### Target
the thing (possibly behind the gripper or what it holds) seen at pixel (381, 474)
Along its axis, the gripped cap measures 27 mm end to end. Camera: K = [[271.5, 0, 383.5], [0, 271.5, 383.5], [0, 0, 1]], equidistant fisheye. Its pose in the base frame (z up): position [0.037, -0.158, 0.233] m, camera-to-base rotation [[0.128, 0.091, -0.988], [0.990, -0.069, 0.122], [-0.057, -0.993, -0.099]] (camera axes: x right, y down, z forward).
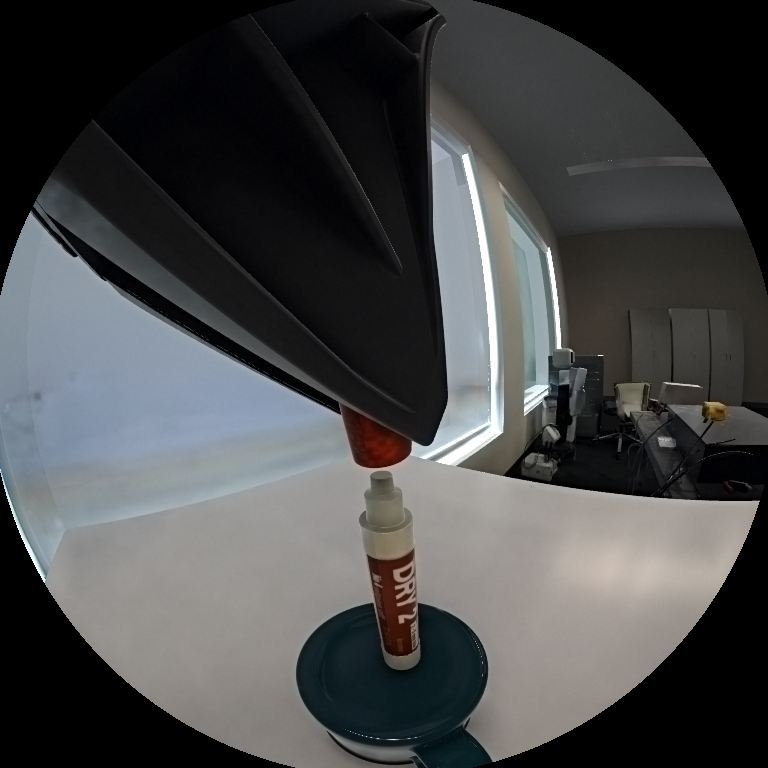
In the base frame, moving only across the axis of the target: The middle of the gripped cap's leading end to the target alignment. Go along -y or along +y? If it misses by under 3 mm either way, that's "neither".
neither
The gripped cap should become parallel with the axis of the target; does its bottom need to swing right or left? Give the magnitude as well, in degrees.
Left, 6°
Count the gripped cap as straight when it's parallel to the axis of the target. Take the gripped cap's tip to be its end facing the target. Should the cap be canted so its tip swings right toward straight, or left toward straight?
Left
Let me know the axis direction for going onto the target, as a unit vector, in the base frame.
[0.00, 0.00, -1.00]
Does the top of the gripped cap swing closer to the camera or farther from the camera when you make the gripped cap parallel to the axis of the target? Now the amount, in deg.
Farther, 6°
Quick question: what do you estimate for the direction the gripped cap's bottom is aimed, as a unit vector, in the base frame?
[-0.09, 0.12, -0.99]
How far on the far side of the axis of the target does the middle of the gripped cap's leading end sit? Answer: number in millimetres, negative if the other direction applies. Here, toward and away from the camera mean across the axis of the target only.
-11
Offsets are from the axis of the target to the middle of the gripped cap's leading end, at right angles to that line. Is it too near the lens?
Yes
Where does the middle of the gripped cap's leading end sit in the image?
[382, 453]
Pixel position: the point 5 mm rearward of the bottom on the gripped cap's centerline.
[379, 434]
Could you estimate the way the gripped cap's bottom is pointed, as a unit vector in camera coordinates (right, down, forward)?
[0.16, 0.97, 0.20]
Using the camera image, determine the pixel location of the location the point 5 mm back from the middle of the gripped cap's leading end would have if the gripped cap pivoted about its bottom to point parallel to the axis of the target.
[381, 433]
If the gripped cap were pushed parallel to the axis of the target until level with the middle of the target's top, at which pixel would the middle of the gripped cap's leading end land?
[385, 492]
